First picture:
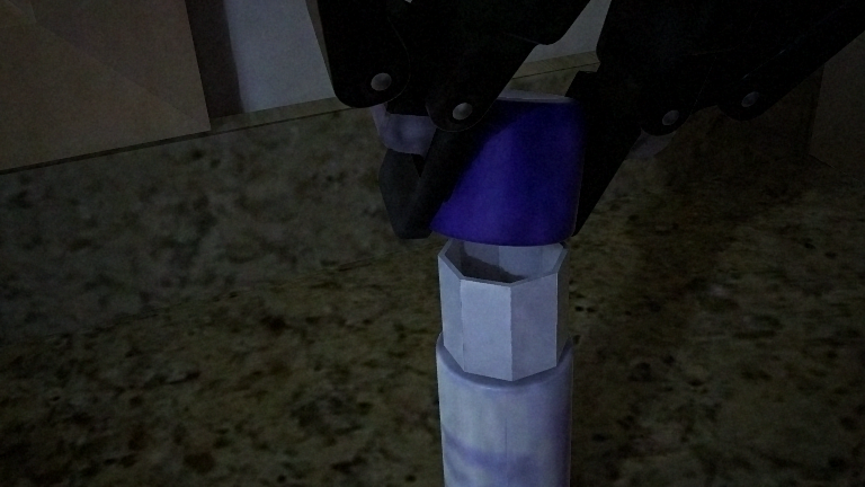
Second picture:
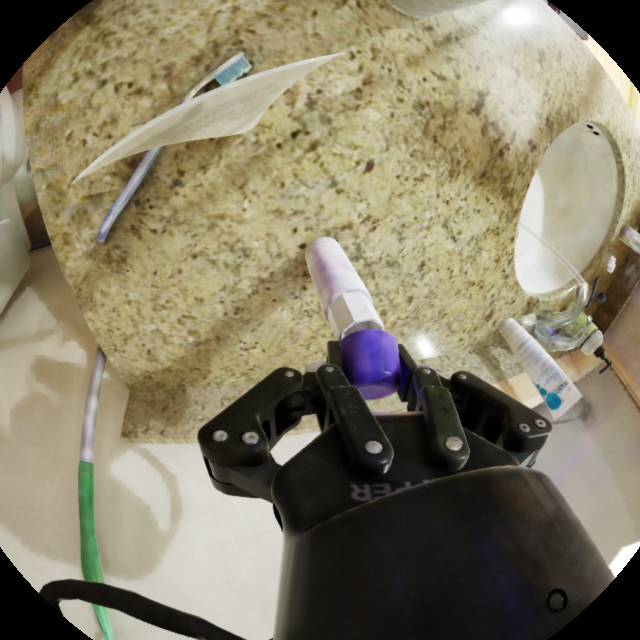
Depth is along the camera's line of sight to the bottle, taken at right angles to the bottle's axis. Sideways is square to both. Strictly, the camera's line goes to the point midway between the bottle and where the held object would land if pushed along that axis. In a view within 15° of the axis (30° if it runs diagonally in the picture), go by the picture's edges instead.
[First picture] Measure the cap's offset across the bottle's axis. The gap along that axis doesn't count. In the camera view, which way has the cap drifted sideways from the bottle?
To the left

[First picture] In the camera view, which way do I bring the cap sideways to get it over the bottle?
To the right

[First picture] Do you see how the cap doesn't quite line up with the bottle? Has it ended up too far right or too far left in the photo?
It's ended up too far left.

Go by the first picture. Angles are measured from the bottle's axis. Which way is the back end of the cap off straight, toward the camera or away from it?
Away from the camera, by 17°.

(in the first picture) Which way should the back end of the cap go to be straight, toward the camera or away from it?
Toward the camera, by 17°.

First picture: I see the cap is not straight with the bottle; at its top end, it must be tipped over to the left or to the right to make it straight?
It must be tipped to the left.

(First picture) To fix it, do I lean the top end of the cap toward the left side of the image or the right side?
Left side
